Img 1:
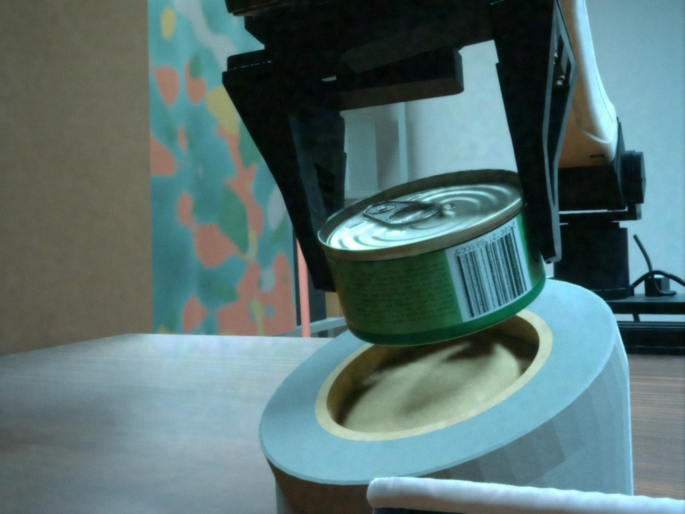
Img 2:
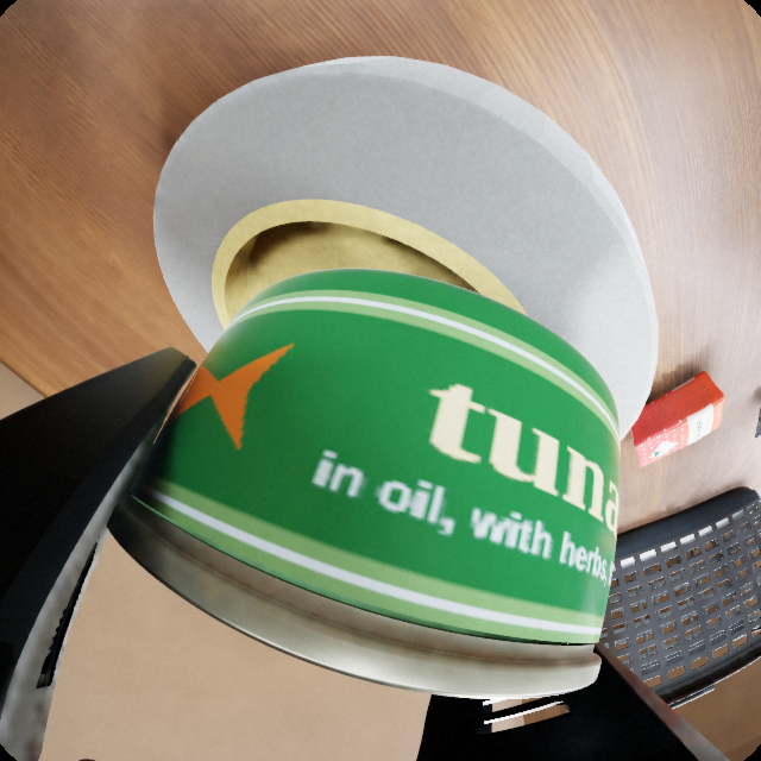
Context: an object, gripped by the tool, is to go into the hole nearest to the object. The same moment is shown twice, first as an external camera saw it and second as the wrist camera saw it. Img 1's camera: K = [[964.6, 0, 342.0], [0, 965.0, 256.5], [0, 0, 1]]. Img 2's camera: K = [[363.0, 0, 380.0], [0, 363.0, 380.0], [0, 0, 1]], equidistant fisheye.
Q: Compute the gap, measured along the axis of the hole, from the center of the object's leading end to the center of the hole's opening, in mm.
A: 15 mm
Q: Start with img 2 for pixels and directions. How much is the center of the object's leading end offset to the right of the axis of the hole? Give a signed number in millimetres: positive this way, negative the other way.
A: 15
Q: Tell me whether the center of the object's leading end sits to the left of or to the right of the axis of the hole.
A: Right
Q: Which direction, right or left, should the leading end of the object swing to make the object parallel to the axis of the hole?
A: Right
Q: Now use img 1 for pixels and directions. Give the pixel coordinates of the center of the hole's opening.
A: x=430, y=366
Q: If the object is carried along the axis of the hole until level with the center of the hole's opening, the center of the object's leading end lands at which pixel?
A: x=458, y=335
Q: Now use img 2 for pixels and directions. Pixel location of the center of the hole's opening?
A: x=357, y=366
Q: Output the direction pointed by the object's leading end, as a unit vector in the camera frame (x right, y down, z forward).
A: [0.30, -0.79, 0.53]
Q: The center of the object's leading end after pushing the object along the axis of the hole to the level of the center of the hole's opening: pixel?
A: x=432, y=364
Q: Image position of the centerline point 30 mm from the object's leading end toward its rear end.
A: x=355, y=582
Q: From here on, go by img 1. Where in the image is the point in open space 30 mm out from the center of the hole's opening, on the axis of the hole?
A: x=401, y=291
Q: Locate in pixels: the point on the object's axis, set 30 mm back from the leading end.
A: x=424, y=223
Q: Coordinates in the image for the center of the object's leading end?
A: x=445, y=300
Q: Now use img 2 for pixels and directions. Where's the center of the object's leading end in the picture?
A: x=408, y=422
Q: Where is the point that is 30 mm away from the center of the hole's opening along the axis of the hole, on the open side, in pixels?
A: x=296, y=476
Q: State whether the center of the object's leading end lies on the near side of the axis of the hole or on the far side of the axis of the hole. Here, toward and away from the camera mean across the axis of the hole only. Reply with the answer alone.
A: Near side
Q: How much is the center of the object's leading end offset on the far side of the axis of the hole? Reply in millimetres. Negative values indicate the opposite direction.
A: -14
